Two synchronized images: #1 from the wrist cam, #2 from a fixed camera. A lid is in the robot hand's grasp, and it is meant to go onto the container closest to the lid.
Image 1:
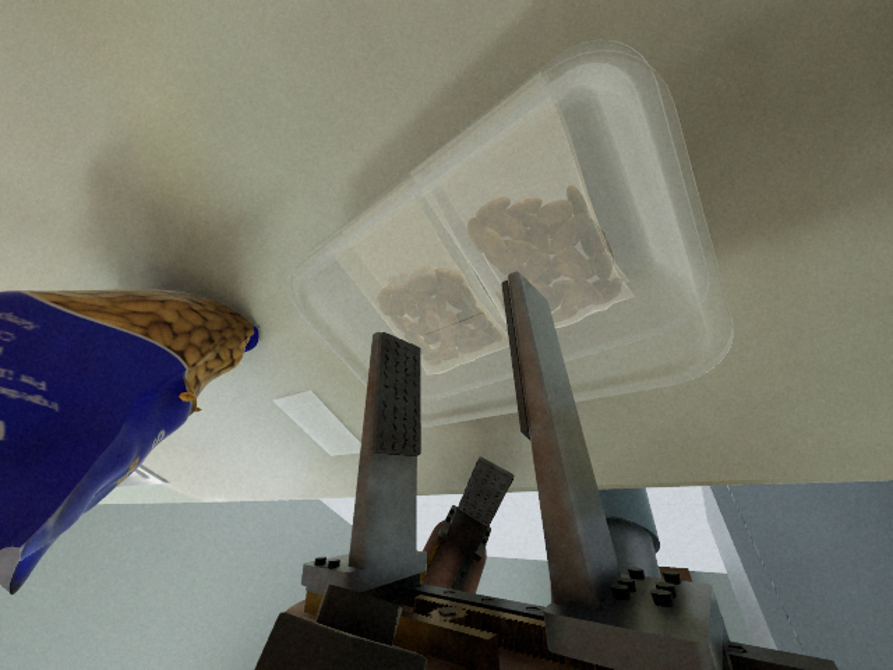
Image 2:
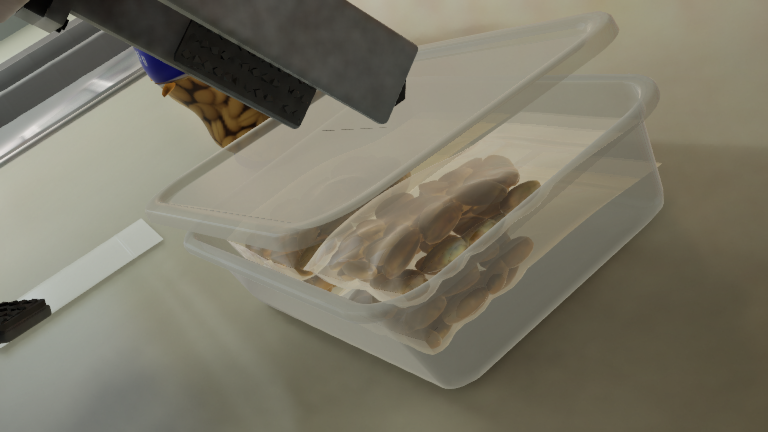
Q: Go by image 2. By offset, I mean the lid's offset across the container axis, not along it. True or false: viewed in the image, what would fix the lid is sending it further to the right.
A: True
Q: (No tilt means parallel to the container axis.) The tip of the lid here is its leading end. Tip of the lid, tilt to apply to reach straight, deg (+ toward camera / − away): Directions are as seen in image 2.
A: -5°
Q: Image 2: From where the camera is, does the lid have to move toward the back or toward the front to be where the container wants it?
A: front
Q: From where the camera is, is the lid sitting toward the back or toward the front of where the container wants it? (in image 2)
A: back
